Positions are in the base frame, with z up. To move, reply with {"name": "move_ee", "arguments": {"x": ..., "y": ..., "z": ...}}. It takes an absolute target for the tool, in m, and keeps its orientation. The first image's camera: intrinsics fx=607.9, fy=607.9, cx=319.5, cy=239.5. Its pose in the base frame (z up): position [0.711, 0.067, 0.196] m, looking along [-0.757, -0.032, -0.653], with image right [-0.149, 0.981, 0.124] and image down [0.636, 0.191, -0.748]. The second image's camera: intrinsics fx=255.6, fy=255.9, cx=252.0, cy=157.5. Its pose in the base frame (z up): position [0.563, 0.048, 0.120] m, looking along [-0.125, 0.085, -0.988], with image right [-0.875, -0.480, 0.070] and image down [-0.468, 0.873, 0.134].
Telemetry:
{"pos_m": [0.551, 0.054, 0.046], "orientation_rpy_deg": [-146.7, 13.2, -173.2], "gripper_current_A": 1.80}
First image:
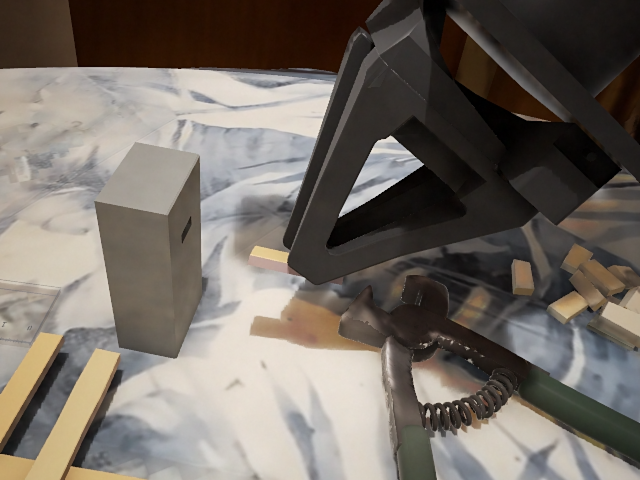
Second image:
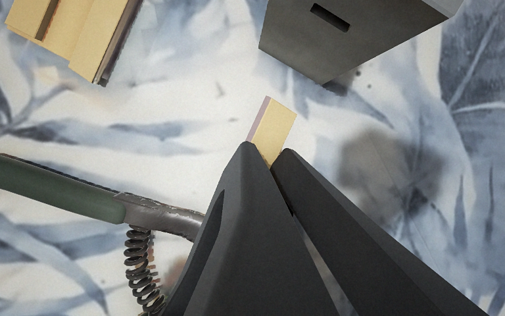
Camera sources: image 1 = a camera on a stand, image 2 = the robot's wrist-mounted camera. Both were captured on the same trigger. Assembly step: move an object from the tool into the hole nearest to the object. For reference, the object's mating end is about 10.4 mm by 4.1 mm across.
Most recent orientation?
[-146.7, 13.2, -173.2]
